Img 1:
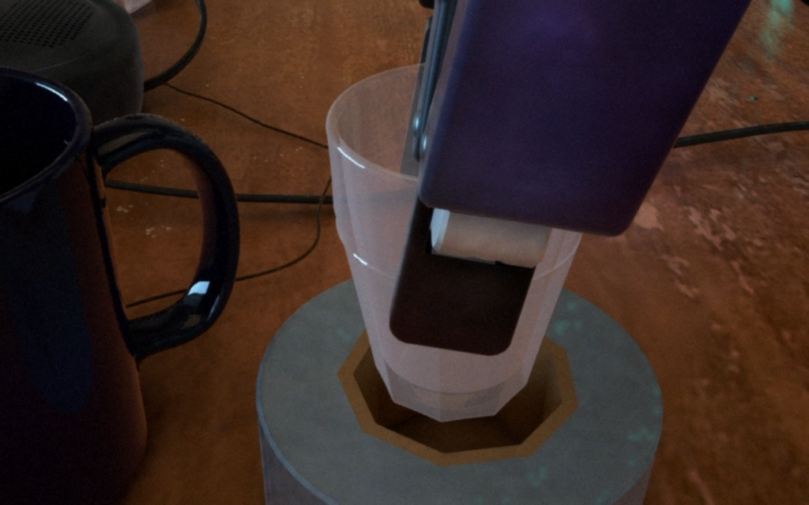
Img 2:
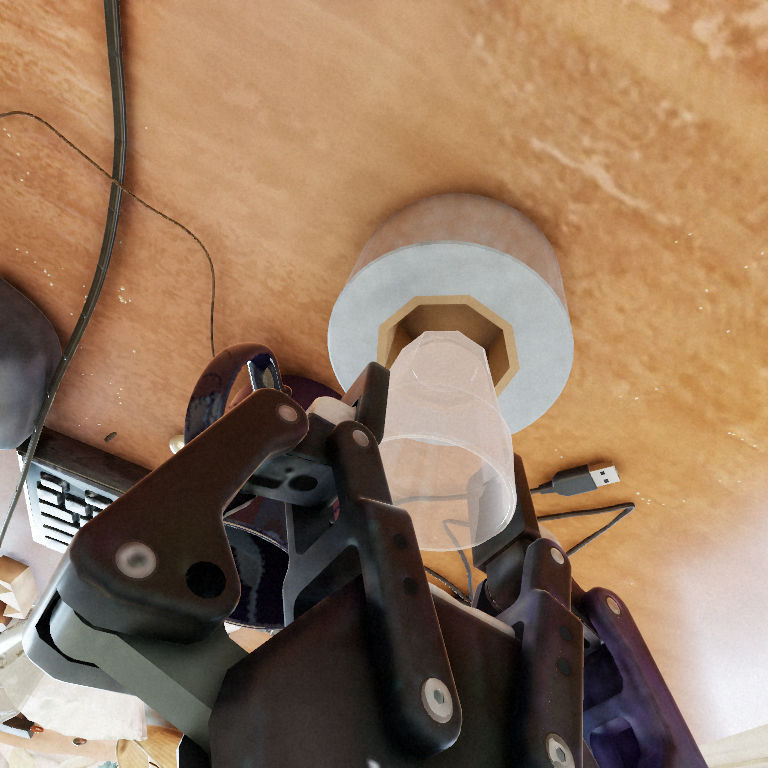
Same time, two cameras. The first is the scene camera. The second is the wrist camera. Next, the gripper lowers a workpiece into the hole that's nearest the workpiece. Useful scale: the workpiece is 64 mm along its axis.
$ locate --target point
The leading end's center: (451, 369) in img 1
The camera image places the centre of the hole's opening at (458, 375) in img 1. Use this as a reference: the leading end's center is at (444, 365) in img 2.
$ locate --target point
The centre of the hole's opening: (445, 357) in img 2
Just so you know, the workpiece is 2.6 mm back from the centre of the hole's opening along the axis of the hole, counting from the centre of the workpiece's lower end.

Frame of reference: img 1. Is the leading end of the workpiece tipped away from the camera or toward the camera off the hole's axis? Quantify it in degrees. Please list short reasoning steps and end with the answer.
If it were straight, the workpiece would be seen about 48° from end-on
It's seen about 47° from end-on
Its rear end leans 48 - 47 = 1° toward the camera, so its leading end points away from the camera
So: 1° away
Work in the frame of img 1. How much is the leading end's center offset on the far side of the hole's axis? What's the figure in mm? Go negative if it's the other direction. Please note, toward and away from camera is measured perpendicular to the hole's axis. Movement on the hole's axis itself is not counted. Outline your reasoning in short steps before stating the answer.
Img 1: leading end at (451, 369), hole at (458, 375)
Img 2: leading end at (444, 365), hole at (445, 357)
Let g be the gap along the axis, d the offset away from img 1's camera, and s the offset to the right in img 1
s ≈ -1.6 mm
In img 1 it looks 1.2 mm out along the axis: 0.74 g + 0.67 d = 1.2
In img 2 it looks 3.1 mm out along the axis: 0.56 g - 0.48 d - 0.67 s = 3.1
Solving: g = 2.6 mm, d = -1.1 mm
So: -1.1
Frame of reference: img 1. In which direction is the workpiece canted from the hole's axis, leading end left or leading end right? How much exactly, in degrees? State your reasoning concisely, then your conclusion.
Leading end at (451, 369)
10 mm back along its center line: (453, 336)
If it were straight, that would be at (454, 335)
The difference has a component of 0.9 px left
At about 4.56 px/mm, that's 0.9 / 4.56 = 0.2 mm
Its rear end leans asin(0.2 / 10) = 1° that way, so its leading end points right
So: 1° right
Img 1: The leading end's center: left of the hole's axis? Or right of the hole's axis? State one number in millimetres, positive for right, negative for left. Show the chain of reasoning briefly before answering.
Leading end at (451, 369), hole at (458, 375)
Gap along the axis ≈ 2.6 mm
Pushed straight in, it lands at (451, 378)
Its miss has a component of 7.0 px left
Scale that way ≈ 4.39 px/mm
Offset = 7.0 / 4.39 = 1.6 mm
So: -1.6
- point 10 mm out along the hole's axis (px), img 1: (460, 342)
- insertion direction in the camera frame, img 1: [-0.02, 0.82, 0.57]
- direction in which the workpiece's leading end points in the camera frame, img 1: [0.00, 0.81, 0.58]
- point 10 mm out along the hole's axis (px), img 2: (443, 373)
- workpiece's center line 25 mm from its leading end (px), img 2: (437, 409)
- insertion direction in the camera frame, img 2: [0.17, -0.60, 0.78]
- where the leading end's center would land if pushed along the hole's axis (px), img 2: (444, 361)
